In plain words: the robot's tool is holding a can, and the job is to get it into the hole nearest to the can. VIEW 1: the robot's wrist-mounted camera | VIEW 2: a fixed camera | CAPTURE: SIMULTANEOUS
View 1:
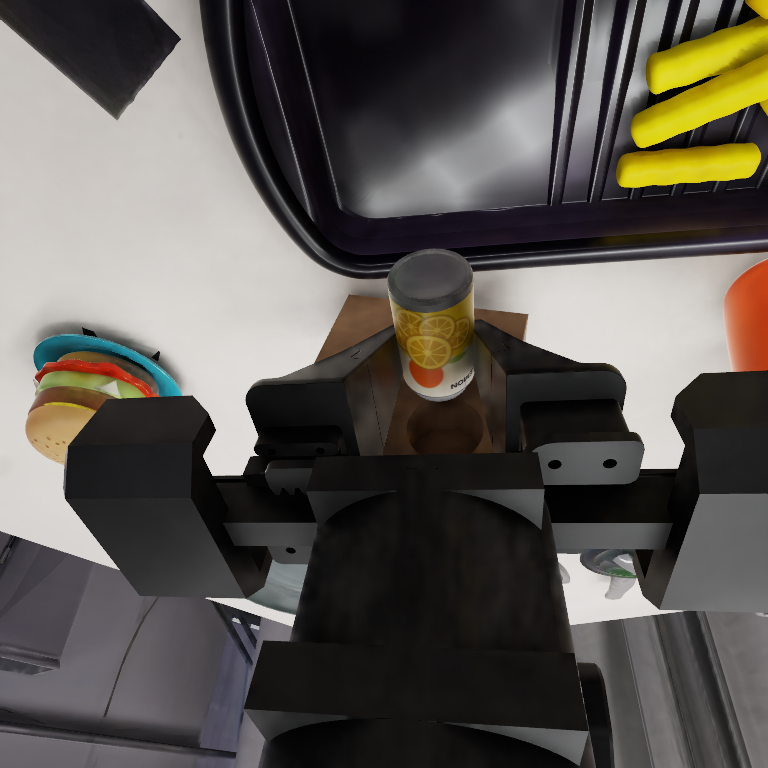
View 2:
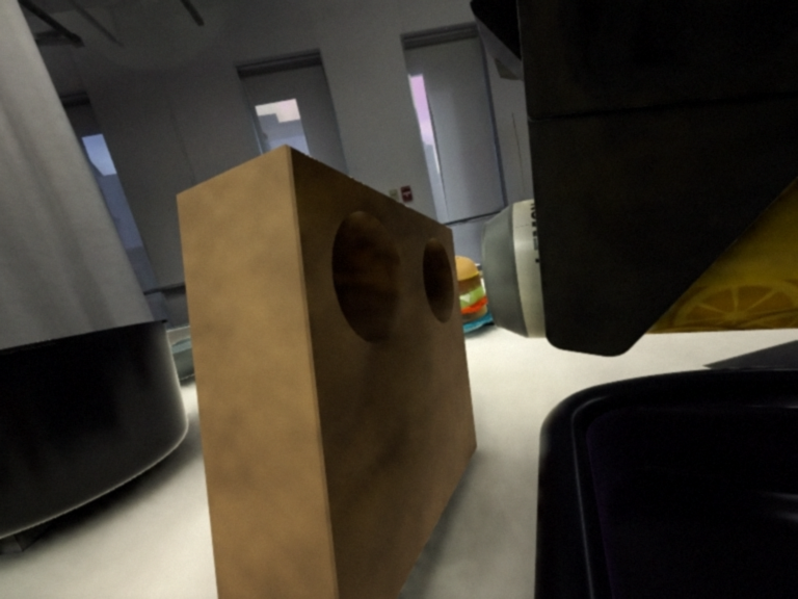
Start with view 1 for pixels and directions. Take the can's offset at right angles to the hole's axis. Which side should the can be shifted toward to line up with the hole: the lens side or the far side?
the lens side
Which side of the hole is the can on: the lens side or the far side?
the far side
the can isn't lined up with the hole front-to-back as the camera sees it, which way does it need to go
forward, toward the camera
